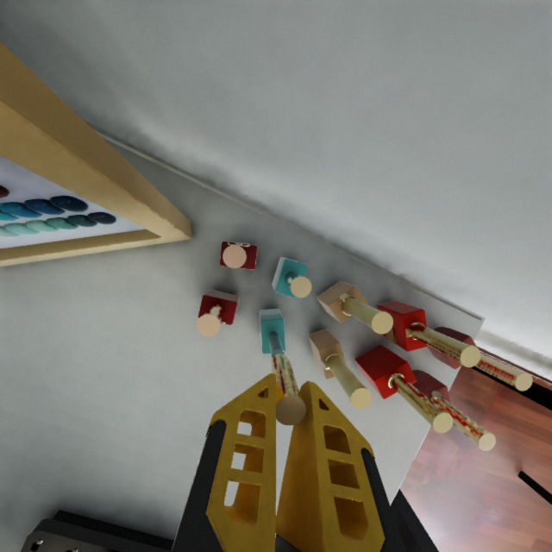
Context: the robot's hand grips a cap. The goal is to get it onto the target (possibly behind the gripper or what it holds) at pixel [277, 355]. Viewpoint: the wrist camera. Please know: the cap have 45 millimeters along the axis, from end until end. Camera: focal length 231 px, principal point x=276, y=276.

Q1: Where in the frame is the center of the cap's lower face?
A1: x=279, y=362
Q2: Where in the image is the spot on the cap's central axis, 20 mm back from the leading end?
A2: x=283, y=380
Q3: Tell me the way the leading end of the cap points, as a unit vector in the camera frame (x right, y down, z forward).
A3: [-0.09, -0.12, 0.99]
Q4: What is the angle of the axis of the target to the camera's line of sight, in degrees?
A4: 25
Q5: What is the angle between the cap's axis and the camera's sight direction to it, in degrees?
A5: 28
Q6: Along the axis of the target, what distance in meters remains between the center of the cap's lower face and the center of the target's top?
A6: 0.0145 m
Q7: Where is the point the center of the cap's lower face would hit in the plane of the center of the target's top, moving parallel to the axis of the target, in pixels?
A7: x=277, y=353
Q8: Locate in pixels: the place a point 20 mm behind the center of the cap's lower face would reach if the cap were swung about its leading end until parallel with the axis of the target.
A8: x=284, y=379
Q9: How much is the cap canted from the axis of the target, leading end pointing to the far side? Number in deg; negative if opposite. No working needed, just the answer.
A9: -1
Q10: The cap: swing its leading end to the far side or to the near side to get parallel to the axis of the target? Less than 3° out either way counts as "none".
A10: none
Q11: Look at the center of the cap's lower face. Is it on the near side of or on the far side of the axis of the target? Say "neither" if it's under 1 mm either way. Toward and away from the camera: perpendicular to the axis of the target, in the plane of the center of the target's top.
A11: Near side
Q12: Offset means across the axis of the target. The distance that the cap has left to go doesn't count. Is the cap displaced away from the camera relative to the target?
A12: No
